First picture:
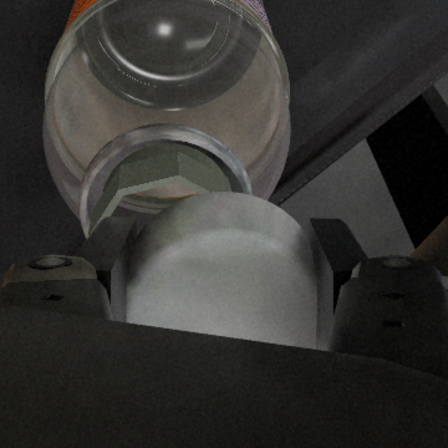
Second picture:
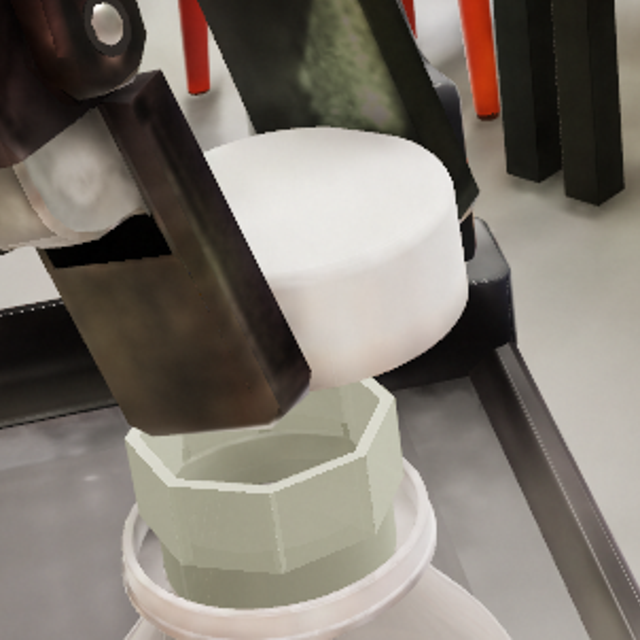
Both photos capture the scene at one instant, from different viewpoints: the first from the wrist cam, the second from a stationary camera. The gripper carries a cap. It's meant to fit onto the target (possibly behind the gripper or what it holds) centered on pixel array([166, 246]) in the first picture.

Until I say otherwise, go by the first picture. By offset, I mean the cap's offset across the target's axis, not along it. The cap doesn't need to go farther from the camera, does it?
No, it doesn't.

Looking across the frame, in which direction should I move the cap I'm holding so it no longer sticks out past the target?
To the left.

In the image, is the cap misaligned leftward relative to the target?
No
